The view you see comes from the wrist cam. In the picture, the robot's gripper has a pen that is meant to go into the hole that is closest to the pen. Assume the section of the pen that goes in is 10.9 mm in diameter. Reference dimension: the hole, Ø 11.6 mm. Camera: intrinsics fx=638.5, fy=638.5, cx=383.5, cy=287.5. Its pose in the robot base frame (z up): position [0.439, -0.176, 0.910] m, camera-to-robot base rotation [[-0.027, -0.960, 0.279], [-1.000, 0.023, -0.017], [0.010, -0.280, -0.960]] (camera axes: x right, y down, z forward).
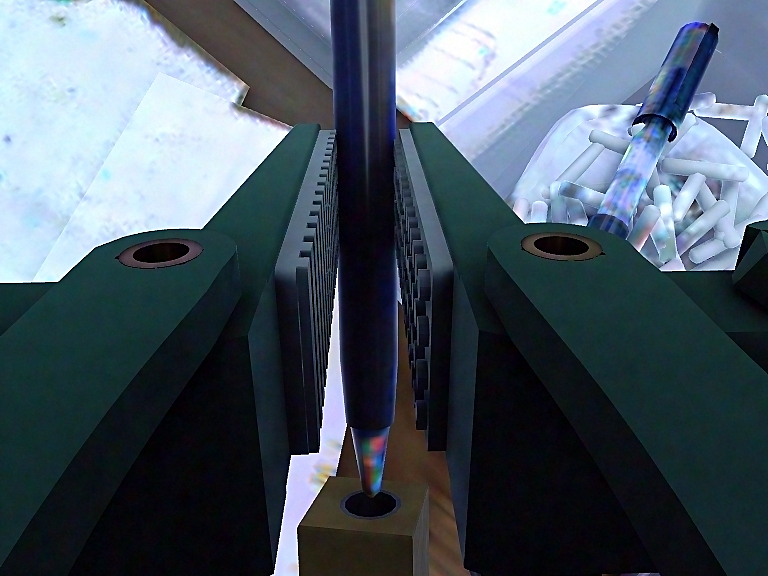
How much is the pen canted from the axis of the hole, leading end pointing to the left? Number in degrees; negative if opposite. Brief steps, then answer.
Leading end at [371, 496]
50 mm back along its center line: [367, 275]
If it were straight, that would be at [365, 271]
The difference has a component of 1.4 px to the right
At about 4.9 px/mm, that's 1.4 / 4.9 = 0.3 mm
Its tail end leans asin(0.3 / 50) = 0° that way
So: 0
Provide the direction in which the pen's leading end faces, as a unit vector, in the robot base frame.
[-0.86, 0.01, -0.50]
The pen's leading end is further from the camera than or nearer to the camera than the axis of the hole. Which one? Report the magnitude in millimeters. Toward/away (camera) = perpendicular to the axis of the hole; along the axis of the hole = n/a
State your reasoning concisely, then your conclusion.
Leading end at [371, 496], hole at [370, 503]
Gap along the axis ≈ 2.5 mm
Pushed straight in, it lands at [371, 507]
Its miss has a component of 3.9 px nearer to the camera
Scale that way ≈ 2.26 px/mm
Offset = 3.9 / 2.26 = 1.7 mm
So: 1.7 mm nearer
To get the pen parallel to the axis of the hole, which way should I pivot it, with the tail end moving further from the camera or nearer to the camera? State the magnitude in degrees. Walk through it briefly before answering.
If it were straight, the pen would be seen about 62° from end-on
It's seen about 58° from end-on
Its tail end leans 62 - 58 = 4° nearer to the camera, so its leading end points further from the camera
So: 4 degrees further
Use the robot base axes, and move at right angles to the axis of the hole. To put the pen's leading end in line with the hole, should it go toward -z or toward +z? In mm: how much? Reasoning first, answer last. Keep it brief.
Move to the right ≈ -0.2 mm, along [0.01, -1.00, -0.01]
Move further from the camera ≈ 1.7 mm, along [0.43, 0.01, -0.90]
z: -0.2 × -0.01 + 1.7 × -0.9 = -1.5 mm
So: 1.5 mm -z
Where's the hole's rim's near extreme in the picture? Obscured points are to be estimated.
[370, 517]
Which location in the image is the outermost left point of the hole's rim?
[344, 504]
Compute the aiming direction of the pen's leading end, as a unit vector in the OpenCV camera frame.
[0.01, 0.97, 0.24]
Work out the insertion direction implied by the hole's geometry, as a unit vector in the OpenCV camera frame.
[0.02, 0.99, 0.17]
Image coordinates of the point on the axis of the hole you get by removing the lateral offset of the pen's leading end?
[370, 493]
